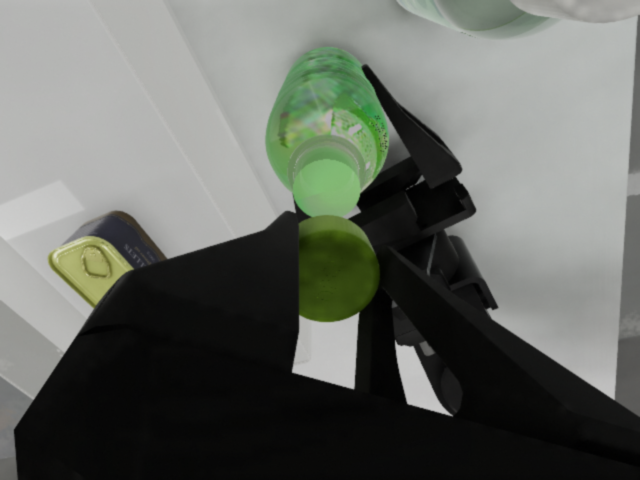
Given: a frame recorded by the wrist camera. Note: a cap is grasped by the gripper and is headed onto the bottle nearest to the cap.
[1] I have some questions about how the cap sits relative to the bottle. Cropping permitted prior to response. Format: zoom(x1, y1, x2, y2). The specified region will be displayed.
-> zoom(190, 110, 430, 350)
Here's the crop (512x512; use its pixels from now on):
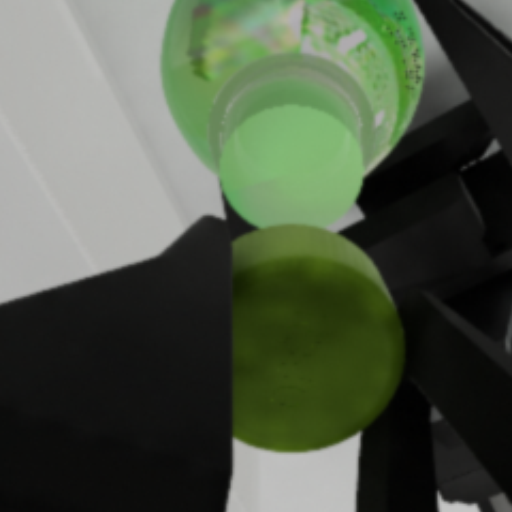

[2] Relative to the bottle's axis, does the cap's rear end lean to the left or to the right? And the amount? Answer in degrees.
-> Right, 5°

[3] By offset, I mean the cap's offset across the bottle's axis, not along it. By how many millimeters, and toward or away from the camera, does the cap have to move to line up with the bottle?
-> 7.5 mm toward the camera.

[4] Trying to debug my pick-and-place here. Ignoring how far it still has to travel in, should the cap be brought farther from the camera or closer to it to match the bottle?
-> Closer

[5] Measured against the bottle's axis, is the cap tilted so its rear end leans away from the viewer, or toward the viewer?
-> Toward

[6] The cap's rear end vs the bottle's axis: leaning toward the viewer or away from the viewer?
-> Toward
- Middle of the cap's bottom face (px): (289, 320)
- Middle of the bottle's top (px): (291, 173)
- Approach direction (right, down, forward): [0.02, -0.57, 0.82]
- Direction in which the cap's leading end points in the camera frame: [-0.07, -0.38, 0.92]
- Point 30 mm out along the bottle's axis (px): (289, 268)
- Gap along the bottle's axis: 32.9 mm
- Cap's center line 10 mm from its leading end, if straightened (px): (288, 364)
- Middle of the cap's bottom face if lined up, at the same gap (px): (289, 279)
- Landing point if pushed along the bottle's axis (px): (291, 210)
